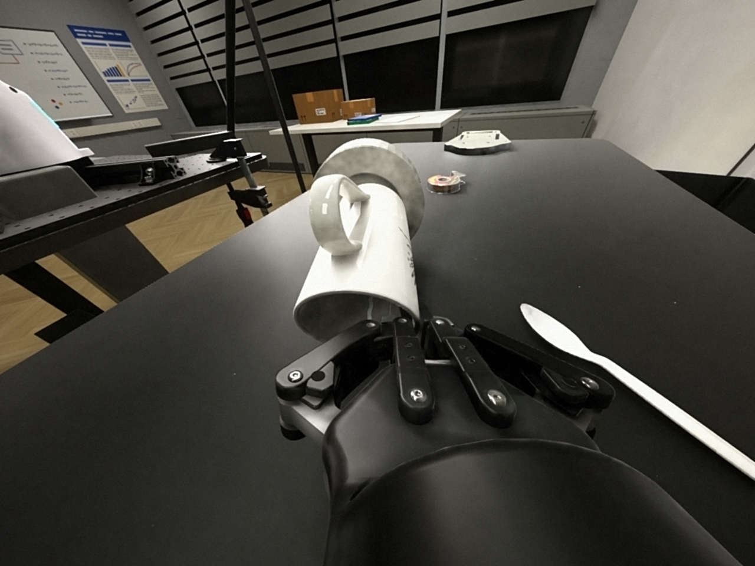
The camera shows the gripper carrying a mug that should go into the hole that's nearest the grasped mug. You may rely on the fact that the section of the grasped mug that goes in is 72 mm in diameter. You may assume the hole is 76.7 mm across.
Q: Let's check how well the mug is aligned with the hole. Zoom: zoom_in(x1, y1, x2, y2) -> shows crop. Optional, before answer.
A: zoom_in(260, 130, 480, 350)
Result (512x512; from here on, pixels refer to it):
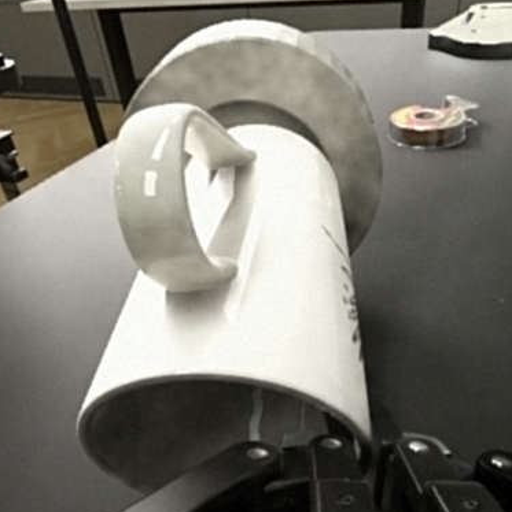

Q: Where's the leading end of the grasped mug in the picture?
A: [260, 198]

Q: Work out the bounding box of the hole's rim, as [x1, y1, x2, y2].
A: [165, 100, 332, 261]

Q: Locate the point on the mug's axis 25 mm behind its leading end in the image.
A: [255, 234]

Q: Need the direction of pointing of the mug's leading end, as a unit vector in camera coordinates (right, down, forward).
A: [0.07, -0.79, 0.61]

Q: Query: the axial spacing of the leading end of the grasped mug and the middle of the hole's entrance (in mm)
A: 10.0 mm

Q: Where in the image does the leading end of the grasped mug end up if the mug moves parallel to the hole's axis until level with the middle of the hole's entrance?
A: [262, 188]

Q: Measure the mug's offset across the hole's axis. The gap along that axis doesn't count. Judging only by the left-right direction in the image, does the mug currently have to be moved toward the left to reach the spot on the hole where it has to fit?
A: Yes

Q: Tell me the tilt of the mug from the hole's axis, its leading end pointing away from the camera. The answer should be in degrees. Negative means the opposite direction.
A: -10

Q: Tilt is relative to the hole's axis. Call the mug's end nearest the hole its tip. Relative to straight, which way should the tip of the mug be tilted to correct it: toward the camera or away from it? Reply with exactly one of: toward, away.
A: away
